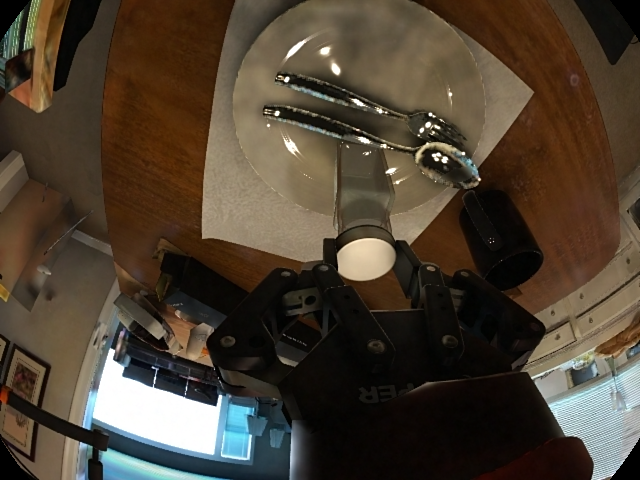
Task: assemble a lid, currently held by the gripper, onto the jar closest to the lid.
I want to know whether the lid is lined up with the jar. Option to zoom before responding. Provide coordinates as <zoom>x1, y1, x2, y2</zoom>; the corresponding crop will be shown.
<zoom>300, 170, 400, 270</zoom>
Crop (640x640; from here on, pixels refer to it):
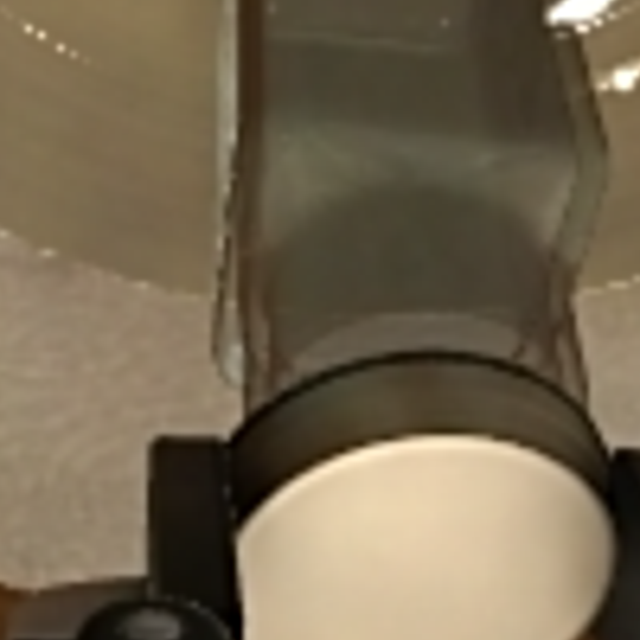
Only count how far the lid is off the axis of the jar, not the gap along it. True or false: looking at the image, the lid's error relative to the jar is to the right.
False
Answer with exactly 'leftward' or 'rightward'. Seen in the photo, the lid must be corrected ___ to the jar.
rightward
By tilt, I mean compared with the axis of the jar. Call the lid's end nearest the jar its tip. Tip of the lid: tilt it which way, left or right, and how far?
5° to the right
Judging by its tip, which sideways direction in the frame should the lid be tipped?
Right
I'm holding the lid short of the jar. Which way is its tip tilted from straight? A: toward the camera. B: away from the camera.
B
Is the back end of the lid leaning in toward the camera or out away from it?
toward
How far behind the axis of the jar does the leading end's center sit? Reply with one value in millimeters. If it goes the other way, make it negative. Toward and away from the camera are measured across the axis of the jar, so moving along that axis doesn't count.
3.5
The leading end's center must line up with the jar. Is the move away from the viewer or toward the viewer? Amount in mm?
toward, 3.5 mm
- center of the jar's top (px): (417, 419)
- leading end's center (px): (406, 506)
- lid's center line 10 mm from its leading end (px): (418, 576)
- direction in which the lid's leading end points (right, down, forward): [-0.01, -0.68, 0.73]
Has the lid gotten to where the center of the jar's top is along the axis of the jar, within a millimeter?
no
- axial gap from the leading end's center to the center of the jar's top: 9.1 mm
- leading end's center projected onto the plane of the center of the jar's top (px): (401, 442)
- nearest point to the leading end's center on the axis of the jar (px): (422, 483)
